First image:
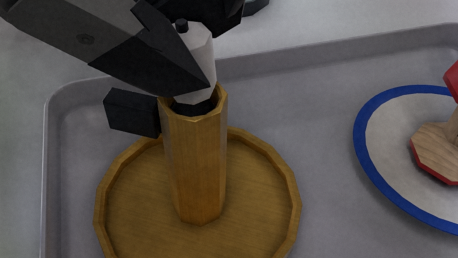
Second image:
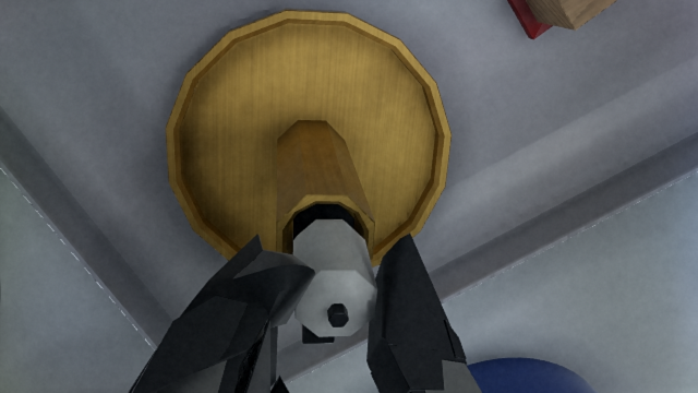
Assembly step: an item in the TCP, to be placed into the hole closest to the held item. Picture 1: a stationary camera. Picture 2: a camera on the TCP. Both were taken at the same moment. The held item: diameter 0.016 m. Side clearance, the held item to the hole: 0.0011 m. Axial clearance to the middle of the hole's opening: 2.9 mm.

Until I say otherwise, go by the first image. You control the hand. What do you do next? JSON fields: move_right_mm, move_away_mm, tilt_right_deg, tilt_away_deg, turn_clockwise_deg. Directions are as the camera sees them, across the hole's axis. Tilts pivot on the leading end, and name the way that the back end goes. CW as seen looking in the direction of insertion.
{"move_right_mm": 0.0, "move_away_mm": 0.4, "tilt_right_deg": 5, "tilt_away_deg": -2, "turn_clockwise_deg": 0}
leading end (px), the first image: (192, 90)
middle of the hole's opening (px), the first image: (192, 95)
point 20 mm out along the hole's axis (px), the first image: (190, 48)
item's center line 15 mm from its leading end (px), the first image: (186, 54)
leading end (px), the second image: (327, 246)
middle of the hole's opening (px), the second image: (325, 241)
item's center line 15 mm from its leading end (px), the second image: (333, 283)
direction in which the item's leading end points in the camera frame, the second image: [-0.11, -0.45, 0.89]
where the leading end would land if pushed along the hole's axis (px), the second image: (327, 240)
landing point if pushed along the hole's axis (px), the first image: (192, 96)
